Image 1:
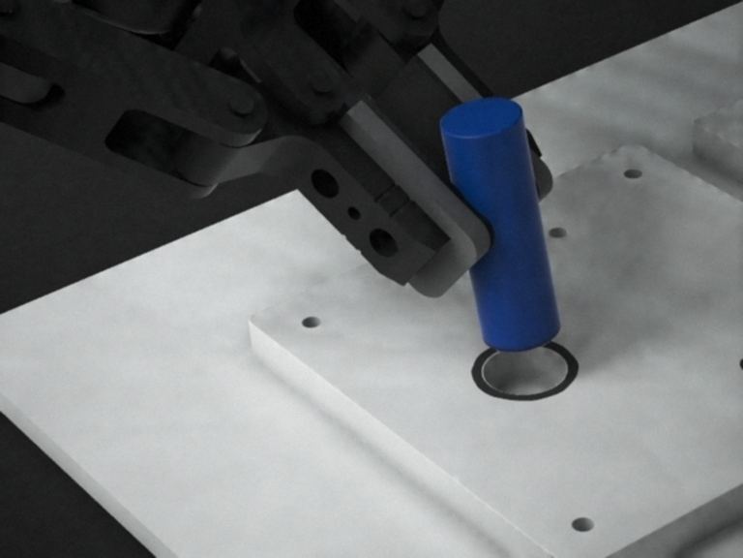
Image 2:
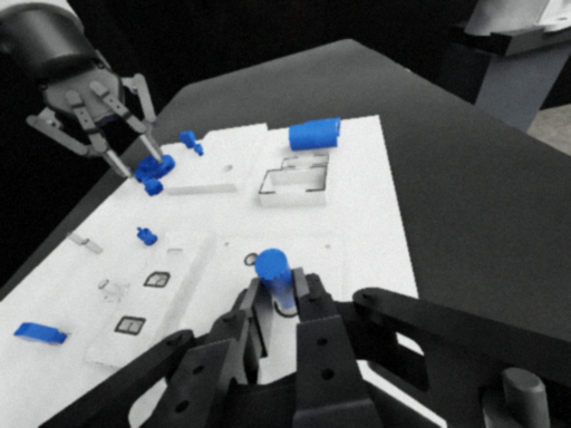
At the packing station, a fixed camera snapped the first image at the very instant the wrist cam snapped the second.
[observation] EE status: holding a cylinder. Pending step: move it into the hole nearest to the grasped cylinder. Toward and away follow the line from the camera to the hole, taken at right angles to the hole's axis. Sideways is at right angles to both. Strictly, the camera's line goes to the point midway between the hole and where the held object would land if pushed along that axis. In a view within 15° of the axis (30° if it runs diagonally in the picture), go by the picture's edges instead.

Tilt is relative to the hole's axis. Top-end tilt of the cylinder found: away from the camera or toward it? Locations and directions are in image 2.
The top end is tilted 8° toward the camera.
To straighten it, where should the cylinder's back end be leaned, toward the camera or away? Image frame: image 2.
It should be leaned away from the camera.
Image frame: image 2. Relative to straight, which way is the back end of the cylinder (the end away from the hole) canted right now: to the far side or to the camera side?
Camera side
